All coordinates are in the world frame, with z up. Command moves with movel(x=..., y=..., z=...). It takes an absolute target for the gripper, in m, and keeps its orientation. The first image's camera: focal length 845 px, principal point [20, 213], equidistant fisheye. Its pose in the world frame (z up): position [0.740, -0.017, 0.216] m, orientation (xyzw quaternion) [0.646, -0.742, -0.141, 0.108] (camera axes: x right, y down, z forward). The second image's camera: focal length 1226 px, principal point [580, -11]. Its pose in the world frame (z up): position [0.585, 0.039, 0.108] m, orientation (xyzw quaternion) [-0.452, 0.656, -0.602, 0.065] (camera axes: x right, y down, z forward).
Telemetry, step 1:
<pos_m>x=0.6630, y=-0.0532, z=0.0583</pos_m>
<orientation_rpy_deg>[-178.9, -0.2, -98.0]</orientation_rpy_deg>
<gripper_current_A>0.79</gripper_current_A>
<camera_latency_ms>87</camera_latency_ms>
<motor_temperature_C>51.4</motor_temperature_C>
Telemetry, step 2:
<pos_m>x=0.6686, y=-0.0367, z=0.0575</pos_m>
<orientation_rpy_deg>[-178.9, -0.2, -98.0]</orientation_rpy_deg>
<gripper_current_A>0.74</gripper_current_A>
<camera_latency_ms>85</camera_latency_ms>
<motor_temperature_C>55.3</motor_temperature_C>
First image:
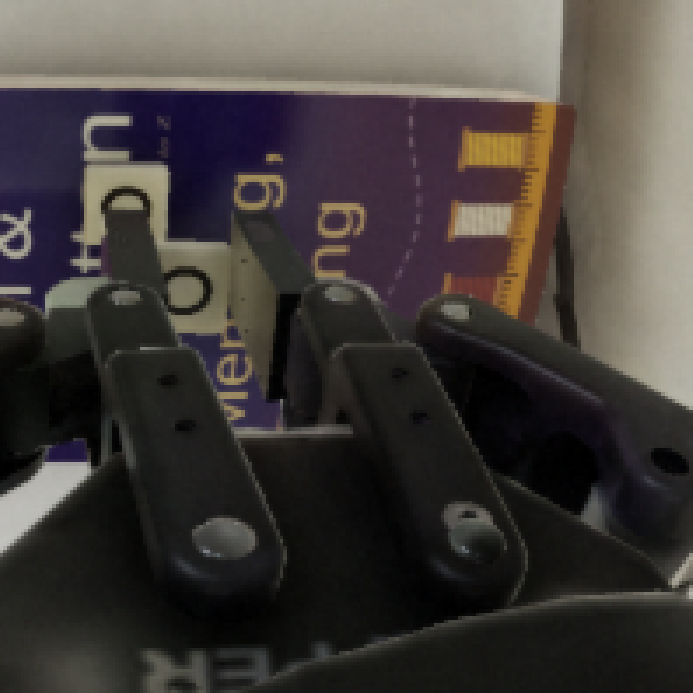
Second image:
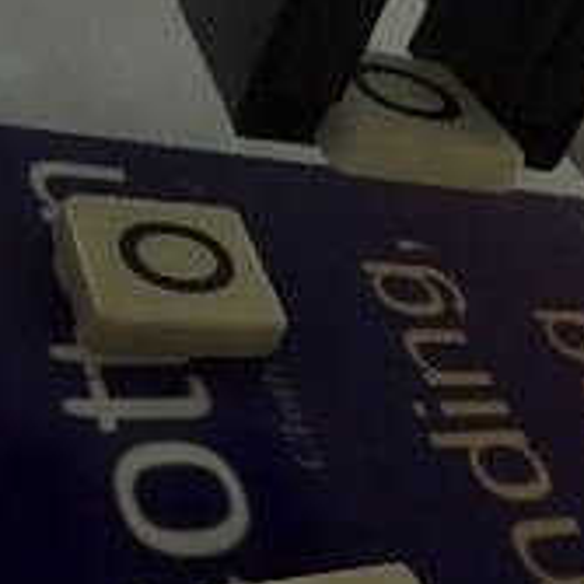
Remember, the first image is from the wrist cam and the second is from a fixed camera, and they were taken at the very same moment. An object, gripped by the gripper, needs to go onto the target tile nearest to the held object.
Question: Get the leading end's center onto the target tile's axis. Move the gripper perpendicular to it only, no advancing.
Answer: movel(x=0.6784, y=-0.0282, z=0.0575)
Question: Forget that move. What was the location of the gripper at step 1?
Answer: x=0.6630, y=-0.0532, z=0.0583
